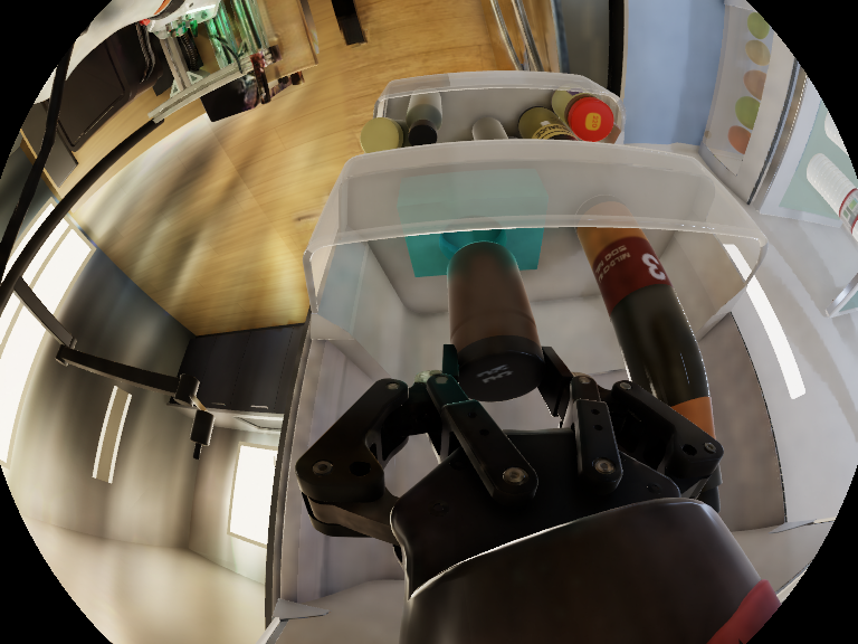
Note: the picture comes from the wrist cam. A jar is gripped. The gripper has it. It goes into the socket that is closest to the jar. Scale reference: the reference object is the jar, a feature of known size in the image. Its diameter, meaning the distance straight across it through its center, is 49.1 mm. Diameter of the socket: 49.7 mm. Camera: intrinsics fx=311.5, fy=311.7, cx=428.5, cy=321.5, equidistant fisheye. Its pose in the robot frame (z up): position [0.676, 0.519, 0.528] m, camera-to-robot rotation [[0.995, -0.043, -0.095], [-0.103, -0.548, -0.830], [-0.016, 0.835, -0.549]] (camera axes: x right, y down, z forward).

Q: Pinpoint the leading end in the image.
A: (481, 267)
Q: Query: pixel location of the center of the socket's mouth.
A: (473, 242)
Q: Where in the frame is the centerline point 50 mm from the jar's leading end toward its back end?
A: (490, 319)
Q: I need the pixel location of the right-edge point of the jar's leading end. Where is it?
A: (513, 263)
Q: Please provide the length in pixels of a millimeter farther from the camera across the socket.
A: 1.0
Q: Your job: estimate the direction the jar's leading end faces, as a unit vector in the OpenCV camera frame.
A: [0.01, -0.74, 0.68]
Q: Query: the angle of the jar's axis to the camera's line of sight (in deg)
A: 38°
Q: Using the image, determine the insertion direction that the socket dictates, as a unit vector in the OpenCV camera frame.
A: [0.02, -0.84, 0.55]
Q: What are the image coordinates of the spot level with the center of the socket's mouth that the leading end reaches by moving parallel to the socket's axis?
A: (478, 247)
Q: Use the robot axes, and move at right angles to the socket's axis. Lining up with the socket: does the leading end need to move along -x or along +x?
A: -x
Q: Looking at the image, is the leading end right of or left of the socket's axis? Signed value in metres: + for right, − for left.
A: 0.0037
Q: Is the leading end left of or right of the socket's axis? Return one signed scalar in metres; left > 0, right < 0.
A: -0.0037
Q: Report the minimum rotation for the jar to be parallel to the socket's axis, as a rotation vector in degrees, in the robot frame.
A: [9, -1, 0]
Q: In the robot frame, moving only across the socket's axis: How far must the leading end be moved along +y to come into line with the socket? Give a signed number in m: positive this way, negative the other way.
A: 0.0059
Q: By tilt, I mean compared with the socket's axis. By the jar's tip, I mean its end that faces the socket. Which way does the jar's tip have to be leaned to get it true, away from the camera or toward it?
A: Toward
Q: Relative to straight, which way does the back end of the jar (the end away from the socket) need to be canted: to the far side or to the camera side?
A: Far side
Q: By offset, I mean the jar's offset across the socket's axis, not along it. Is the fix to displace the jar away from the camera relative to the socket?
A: No
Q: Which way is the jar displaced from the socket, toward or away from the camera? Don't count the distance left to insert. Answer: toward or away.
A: away
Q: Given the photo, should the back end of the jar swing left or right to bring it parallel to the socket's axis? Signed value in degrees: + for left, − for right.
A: 2
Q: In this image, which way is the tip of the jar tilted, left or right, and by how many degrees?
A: Left, 2 degrees
